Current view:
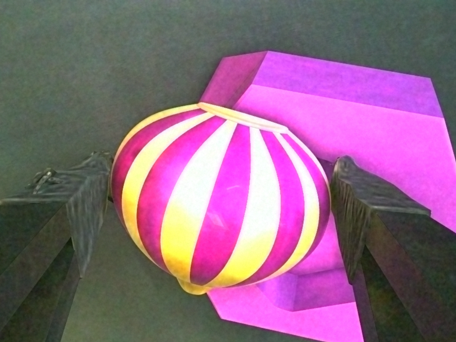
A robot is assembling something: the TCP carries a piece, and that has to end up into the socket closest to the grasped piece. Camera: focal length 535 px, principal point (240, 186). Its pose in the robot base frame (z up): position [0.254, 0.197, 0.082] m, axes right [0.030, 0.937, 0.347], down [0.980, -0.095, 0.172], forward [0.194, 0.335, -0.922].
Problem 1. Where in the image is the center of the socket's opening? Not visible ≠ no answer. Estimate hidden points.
(314, 235)

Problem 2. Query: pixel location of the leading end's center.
(221, 192)

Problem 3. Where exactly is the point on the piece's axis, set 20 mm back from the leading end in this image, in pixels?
(220, 217)

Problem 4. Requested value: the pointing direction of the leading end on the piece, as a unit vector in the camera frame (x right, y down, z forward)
[-0.03, -0.27, 0.96]

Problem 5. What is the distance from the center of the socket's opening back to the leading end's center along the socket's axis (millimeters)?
9

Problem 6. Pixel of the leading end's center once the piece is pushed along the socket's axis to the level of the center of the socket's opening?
(228, 175)

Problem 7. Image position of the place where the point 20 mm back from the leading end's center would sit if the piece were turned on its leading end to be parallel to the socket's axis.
(202, 236)

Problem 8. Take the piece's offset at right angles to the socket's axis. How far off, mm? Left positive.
28 mm

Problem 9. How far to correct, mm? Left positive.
-28 mm

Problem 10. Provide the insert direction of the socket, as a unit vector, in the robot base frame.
[-0.32, 0.51, -0.80]

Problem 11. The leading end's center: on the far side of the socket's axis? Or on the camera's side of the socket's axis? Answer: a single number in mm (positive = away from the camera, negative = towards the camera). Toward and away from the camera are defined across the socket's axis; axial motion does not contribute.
-12

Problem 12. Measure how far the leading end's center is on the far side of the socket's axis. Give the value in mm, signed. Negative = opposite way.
-12

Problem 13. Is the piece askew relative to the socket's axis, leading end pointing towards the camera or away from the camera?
away

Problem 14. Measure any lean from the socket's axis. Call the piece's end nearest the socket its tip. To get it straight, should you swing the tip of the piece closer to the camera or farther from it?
closer

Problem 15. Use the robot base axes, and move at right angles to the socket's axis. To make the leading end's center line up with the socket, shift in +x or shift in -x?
+x

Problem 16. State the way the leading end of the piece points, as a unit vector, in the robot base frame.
[-0.08, 0.32, -0.94]

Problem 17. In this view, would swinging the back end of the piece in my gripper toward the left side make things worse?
No

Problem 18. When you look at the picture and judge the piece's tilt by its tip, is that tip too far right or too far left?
The tip is too far left.

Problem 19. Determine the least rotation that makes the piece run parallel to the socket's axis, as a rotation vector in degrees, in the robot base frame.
[13, 14, 4]
